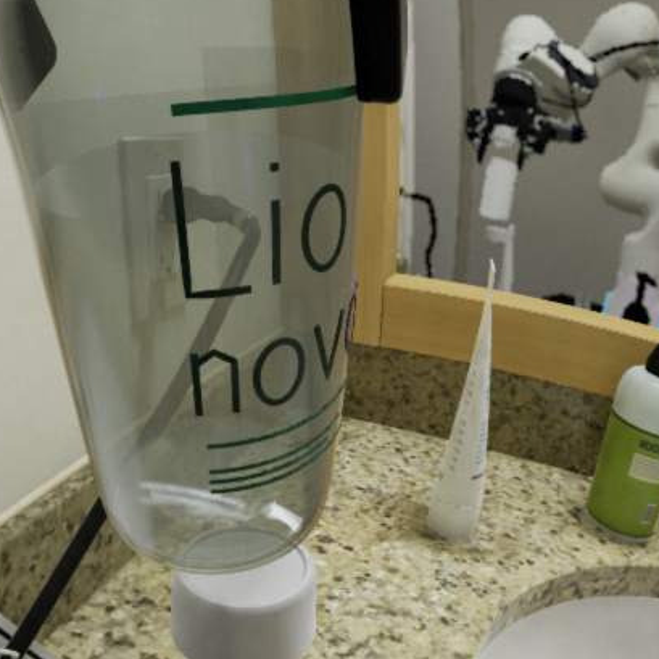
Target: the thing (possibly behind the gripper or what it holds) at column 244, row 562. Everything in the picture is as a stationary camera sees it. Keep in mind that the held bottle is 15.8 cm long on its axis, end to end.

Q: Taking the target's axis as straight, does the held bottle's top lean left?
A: yes
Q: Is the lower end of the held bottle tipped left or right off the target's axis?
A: right
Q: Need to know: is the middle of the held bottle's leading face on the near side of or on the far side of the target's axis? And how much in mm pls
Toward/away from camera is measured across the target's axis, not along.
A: 17.2 mm to the far side
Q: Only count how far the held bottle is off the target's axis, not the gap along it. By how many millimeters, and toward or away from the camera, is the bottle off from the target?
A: 17.2 mm away from the camera.
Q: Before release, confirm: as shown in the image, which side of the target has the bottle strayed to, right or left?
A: Left
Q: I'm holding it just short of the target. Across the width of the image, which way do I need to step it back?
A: To the right.
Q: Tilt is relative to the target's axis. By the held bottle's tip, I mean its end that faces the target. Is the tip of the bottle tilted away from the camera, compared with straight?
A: Yes
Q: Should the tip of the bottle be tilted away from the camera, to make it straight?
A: No
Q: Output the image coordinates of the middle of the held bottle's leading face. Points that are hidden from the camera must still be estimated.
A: [215, 490]
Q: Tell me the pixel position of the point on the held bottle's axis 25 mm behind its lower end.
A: [210, 410]
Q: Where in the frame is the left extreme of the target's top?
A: [173, 561]
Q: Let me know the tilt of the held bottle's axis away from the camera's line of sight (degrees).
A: 45
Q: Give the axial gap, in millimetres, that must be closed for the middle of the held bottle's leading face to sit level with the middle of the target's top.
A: 9.4 mm
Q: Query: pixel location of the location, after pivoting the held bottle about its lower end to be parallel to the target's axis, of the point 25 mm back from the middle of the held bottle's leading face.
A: [213, 396]
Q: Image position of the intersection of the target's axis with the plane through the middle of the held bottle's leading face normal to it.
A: [245, 528]
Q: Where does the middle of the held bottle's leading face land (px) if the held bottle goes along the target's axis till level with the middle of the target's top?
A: [215, 521]
